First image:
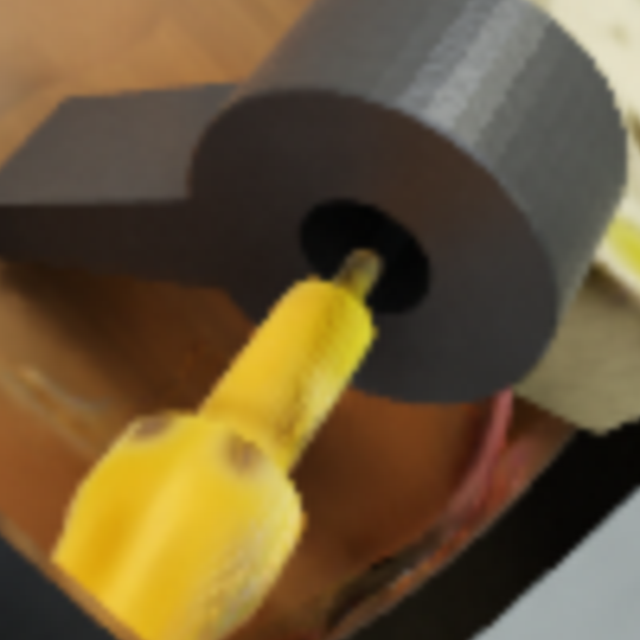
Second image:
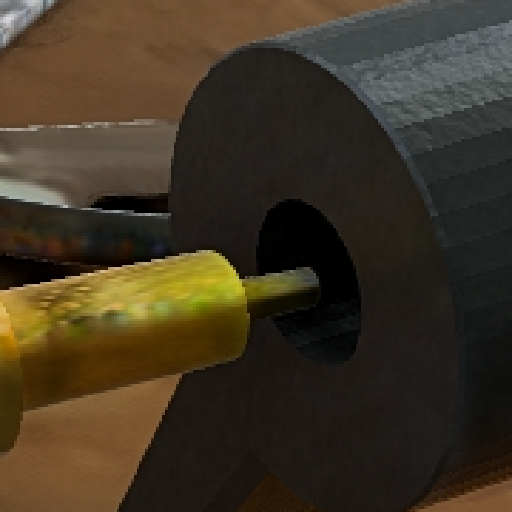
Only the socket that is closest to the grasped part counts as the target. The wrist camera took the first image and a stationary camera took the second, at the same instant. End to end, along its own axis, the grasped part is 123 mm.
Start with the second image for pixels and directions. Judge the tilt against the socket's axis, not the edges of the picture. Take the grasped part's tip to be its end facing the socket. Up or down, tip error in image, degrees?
Down 4.0°
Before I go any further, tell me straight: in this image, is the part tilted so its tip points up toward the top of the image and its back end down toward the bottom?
No
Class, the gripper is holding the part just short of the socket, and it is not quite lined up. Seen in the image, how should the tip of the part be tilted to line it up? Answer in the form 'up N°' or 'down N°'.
up 4.0°
